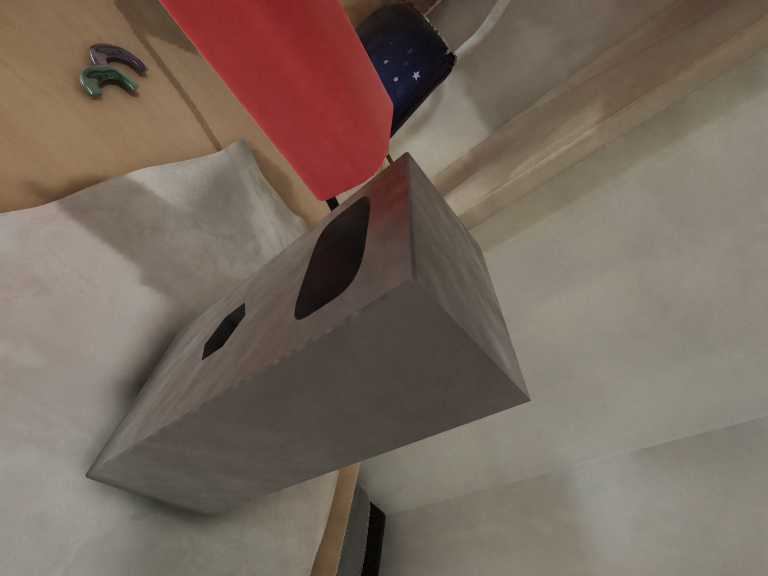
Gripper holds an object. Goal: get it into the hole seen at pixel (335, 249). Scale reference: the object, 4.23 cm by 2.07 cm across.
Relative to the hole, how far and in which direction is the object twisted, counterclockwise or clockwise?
It's twisted 7° clockwise.
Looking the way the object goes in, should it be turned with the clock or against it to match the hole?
Against it
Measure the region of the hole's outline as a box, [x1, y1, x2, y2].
[295, 195, 370, 318]
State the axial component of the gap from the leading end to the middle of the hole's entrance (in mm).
11.7
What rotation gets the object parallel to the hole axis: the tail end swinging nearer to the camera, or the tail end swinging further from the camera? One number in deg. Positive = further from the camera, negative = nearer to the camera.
10
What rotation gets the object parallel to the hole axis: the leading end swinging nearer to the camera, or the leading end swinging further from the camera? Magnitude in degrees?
10° nearer
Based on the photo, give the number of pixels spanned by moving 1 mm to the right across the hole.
4.0
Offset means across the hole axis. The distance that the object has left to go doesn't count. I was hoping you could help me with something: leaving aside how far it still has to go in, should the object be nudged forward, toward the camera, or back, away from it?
forward
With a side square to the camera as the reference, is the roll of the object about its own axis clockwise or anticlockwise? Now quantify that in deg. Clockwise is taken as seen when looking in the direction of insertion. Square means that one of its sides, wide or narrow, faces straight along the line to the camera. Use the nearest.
21° clockwise
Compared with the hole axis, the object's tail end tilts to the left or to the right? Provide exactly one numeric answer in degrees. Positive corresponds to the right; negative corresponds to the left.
6
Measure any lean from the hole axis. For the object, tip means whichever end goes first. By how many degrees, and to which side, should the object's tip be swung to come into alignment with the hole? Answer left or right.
6 degrees, right
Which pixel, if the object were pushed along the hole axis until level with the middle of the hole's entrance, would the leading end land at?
[385, 179]
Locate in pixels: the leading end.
[357, 145]
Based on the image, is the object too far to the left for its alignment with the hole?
No
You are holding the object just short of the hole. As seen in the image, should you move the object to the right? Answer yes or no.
No
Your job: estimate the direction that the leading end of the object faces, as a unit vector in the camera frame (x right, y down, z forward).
[0.49, 0.60, 0.63]
